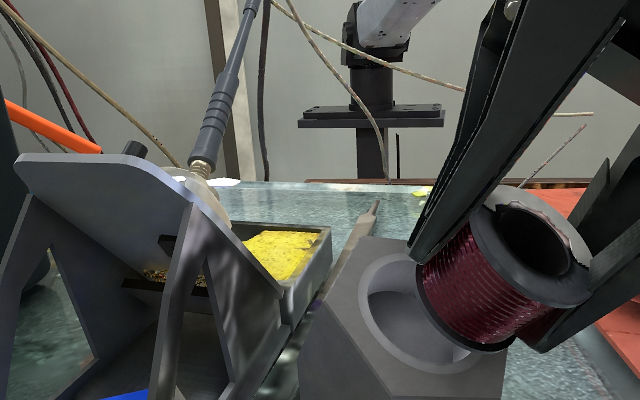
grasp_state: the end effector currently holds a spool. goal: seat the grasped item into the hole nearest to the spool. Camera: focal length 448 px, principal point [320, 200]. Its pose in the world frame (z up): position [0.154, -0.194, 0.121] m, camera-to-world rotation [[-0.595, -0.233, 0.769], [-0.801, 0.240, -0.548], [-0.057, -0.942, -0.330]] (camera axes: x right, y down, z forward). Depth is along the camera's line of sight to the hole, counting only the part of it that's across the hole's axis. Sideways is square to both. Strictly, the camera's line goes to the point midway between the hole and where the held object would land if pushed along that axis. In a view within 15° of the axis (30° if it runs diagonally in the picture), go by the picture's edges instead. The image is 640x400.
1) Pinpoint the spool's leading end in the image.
[465, 295]
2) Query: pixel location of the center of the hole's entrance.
[423, 307]
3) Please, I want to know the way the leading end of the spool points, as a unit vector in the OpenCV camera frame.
[-0.35, 0.61, 0.71]
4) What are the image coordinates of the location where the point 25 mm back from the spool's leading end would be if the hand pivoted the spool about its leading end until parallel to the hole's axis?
[517, 231]
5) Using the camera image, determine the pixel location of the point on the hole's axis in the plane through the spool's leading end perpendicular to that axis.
[438, 287]
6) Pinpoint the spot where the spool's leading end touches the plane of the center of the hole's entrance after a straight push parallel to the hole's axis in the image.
[449, 315]
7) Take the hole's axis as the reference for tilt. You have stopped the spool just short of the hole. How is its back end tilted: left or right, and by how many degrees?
Right, 8°
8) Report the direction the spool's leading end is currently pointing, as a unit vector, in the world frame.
[0.61, 0.04, -0.79]
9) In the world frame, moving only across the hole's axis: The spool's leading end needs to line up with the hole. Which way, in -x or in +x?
+x
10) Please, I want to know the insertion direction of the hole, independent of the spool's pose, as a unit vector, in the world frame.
[0.49, 0.00, -0.87]
